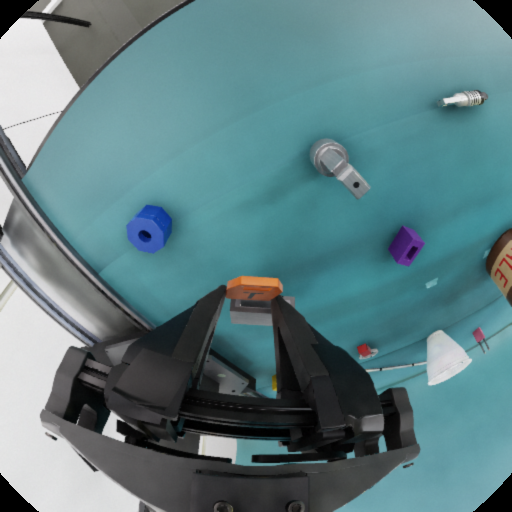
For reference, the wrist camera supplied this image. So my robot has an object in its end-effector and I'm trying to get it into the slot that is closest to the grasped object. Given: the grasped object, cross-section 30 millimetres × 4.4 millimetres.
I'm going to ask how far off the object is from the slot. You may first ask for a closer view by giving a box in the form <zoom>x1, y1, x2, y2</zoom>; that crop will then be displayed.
<zoom>210, 210, 330, 330</zoom>
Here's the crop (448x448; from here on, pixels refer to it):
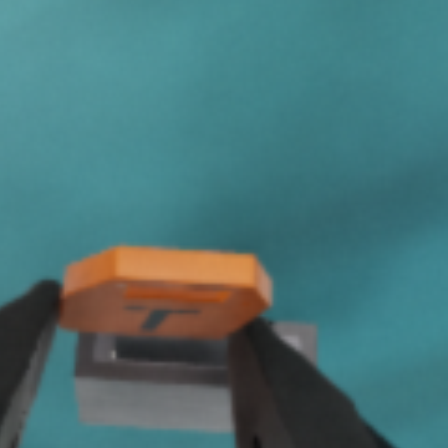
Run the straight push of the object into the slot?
Not yet. Swing the object's tail end 6 degrees to the left and 7 degrees further from the camera, pivoting on its leading end. Shift the object 11.3 mm to the right and 0.7 mm nearer to the camera. Then guide it straight in.
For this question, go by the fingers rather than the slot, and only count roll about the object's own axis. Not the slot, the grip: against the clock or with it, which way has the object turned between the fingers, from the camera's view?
against
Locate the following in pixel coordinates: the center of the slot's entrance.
(198, 349)
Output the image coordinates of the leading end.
(141, 323)
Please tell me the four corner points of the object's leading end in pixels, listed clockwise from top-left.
(60, 306), (222, 316), (222, 339), (58, 330)
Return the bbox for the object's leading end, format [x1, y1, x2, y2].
[58, 306, 222, 339]
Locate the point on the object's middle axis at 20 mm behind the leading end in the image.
(156, 304)
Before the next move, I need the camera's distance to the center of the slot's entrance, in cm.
16.2 cm
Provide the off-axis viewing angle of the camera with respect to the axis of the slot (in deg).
17 degrees
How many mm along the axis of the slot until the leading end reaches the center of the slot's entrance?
4.6 mm
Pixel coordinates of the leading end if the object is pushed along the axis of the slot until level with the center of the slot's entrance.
(140, 330)
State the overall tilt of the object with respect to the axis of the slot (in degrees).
9 degrees
